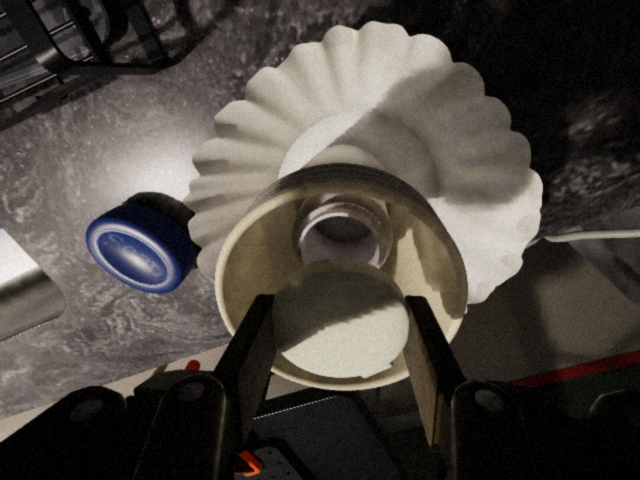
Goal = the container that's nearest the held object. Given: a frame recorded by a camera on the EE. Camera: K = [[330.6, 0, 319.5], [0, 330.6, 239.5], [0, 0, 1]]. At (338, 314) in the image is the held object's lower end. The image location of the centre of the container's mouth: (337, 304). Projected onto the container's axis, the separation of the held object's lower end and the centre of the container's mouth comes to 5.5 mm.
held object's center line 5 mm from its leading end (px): (338, 324)
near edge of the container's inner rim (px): (340, 192)
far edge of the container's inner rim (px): (335, 385)
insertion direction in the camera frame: [0.07, -0.45, 0.89]
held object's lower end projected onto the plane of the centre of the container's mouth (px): (339, 303)
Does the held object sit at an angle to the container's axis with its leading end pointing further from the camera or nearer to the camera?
nearer
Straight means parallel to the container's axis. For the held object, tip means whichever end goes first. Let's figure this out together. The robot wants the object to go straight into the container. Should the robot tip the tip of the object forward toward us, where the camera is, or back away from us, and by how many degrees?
Back away from us, 1.9 degrees.
